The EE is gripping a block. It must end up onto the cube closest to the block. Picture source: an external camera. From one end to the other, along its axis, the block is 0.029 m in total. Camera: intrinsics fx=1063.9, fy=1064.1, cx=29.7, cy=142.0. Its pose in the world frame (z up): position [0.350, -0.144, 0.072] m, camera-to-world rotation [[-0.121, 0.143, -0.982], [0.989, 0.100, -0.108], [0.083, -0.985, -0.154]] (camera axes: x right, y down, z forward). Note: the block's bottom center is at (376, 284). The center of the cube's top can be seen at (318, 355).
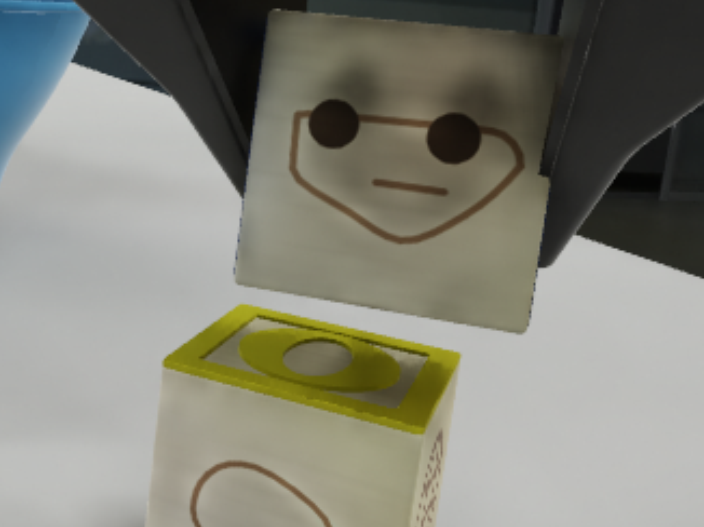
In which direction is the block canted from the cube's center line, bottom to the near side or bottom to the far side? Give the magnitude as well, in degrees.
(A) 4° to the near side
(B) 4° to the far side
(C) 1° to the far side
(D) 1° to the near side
A
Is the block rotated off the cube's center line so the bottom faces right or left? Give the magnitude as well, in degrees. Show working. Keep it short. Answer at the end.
Bottom at (376, 284)
20 mm back along its center line: (401, 111)
If it were straight, that would be at (400, 111)
The difference has a component of 1.0 px right
At about 9.42 px/mm, that's 1.0 / 9.42 = 0.1 mm
Its upper end leans asin(0.1 / 20) = 0° that way
=> 0°
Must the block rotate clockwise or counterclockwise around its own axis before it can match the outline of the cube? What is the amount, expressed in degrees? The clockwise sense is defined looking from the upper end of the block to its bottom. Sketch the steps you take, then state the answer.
Across its bottom, its midline runs from (249, 263) to (513, 307)
Matched to the cube, that would run from (253, 260) to (513, 311)
So it's rolled about 10° counterclockwise
=> Clockwise, 10°
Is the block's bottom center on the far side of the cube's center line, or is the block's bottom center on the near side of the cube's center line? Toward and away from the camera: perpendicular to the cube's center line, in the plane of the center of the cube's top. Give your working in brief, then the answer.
Bottom at (376, 284), cube at (318, 355)
Gap along the axis ≈ 10.9 mm
Pushed straight on, it lands at (363, 374)
Its miss has a component of 10.7 px to the near side
Scale that way ≈ 2.7 px/mm
Offset = 10.7 / 2.7 = 4.0 mm
=> Near side
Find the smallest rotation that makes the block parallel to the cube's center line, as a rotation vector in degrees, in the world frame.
[1, 4, 0]
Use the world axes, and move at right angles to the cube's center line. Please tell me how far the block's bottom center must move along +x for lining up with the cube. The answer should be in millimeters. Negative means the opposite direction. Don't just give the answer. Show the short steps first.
Move right ≈ -5.4 mm, along [0.20, 0.98, 0.00]
Move to the far side ≈ 4.0 mm, along [-0.98, 0.20, 0.00]
x: -5.4 × 0.2 + 4.0 × -0.98 = -5.0 mm
=> -5.0
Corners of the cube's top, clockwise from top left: (159, 359), (240, 301), (463, 352), (425, 428)
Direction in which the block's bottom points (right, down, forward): [-0.11, 0.99, 0.09]
